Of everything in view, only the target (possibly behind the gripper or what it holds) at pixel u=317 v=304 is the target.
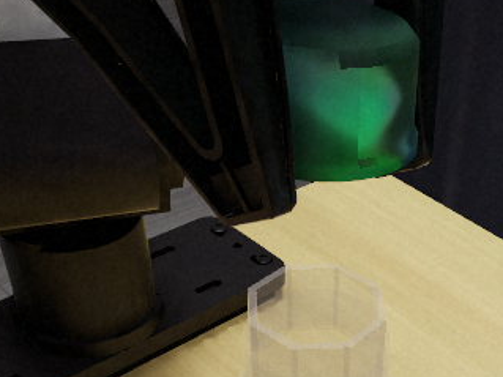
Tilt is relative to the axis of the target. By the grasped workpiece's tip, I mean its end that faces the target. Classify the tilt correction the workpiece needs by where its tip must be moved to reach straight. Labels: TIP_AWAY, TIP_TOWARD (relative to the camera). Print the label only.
TIP_AWAY

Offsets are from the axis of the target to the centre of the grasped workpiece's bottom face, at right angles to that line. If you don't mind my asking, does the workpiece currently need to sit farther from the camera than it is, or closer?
closer

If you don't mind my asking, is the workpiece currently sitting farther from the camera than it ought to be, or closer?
farther
